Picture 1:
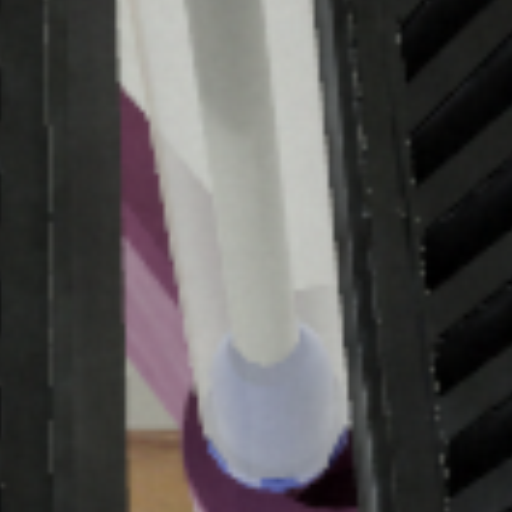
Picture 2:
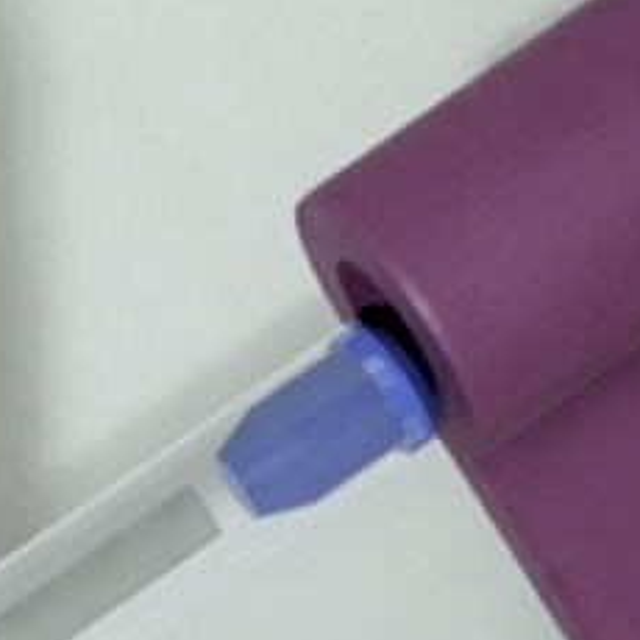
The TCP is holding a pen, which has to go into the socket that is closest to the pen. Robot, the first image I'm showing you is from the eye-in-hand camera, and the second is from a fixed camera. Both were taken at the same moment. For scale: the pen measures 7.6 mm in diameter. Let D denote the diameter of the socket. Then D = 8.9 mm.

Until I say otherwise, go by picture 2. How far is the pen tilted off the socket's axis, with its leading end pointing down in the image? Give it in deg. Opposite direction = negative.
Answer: 0
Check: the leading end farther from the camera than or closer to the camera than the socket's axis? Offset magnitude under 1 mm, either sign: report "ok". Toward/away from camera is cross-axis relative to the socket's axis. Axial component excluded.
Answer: closer
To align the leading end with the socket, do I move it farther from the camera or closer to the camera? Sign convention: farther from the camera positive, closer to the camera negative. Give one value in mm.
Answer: 2
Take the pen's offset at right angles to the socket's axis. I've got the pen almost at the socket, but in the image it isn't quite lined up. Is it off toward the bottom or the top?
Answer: bottom
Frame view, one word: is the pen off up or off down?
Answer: down
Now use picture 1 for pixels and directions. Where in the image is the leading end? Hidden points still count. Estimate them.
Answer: (277, 428)
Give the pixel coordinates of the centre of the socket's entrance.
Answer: (338, 429)
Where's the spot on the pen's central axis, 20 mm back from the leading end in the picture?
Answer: (258, 278)
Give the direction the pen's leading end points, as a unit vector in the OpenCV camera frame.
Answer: [0.00, 0.48, 0.88]
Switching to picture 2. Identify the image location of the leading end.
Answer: (406, 370)
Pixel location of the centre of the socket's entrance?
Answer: (386, 329)
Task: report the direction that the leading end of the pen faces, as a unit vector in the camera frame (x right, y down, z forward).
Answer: [0.82, -0.56, 0.12]
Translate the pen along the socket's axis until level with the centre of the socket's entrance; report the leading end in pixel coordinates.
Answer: (419, 361)
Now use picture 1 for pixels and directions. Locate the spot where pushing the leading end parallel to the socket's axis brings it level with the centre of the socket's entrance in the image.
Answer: (278, 433)
